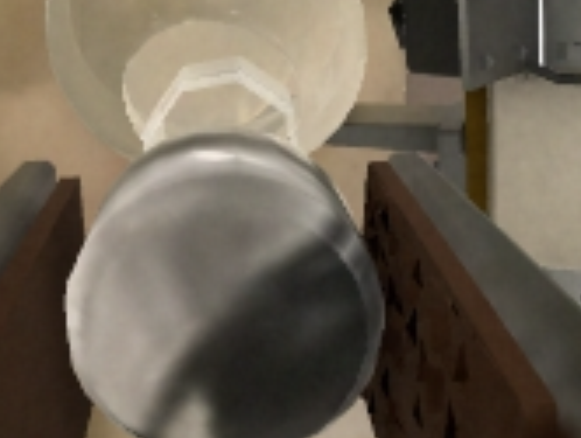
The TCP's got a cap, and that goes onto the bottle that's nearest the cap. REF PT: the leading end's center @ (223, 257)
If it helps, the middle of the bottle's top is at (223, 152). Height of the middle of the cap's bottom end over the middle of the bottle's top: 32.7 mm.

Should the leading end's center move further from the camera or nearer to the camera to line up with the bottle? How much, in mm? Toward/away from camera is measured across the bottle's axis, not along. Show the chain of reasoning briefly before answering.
Leading end at (223, 257), bottle at (223, 152)
Gap along the axis ≈ 32.7 mm
Pushed straight on, it lands at (226, 174)
Its miss has a component of 21.7 px further from the camera
Scale that way ≈ 6.43 px/mm
Offset = 21.7 / 6.43 = 3.4 mm
=> nearer, 3.4 mm
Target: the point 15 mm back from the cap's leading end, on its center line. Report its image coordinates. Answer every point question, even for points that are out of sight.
(224, 317)
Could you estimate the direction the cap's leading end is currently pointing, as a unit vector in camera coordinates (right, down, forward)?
[-0.01, -0.40, 0.92]
